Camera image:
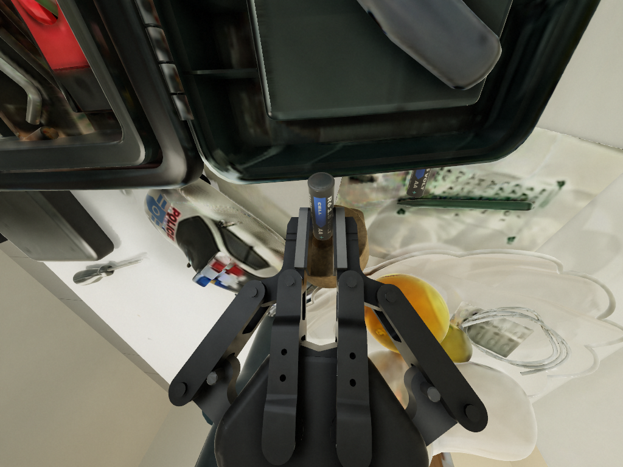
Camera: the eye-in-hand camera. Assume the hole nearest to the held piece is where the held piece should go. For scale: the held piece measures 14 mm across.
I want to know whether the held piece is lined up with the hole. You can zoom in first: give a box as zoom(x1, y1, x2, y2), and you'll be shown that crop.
zoom(250, 180, 350, 280)
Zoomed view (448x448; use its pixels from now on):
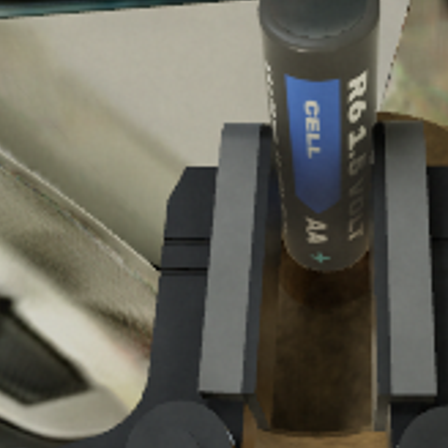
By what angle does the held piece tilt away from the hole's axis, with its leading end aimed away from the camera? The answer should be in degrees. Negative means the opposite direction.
5
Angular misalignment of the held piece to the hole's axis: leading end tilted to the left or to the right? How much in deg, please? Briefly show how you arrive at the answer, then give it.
Leading end at [327, 238]
30 mm back along its center line: [322, 115]
If it were straight, that would be at [270, 120]
The difference has a component of 48.8 px to the right
At about 7.6 px/mm, that's 48.8 / 7.6 = 6.4 mm
Its tail end leans asin(6.4 / 30) = 12° that way, so its leading end points to the left
So: 12° left
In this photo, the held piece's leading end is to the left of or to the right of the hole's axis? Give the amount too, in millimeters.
0.7 mm right
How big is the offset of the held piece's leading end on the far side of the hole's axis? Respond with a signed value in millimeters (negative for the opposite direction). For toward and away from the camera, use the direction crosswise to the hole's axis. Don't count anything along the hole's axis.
-2.7
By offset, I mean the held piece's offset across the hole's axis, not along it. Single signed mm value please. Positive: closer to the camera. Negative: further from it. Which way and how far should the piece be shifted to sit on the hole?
-2.7
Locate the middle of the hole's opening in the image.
[330, 255]
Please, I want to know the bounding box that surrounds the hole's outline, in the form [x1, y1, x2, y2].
[275, 207, 388, 307]
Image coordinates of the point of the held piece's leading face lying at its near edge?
[343, 273]
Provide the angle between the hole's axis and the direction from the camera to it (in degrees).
34
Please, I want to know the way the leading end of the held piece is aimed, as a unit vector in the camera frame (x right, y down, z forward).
[0.07, 0.54, 0.84]
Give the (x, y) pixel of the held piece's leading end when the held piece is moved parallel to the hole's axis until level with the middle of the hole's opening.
[340, 266]
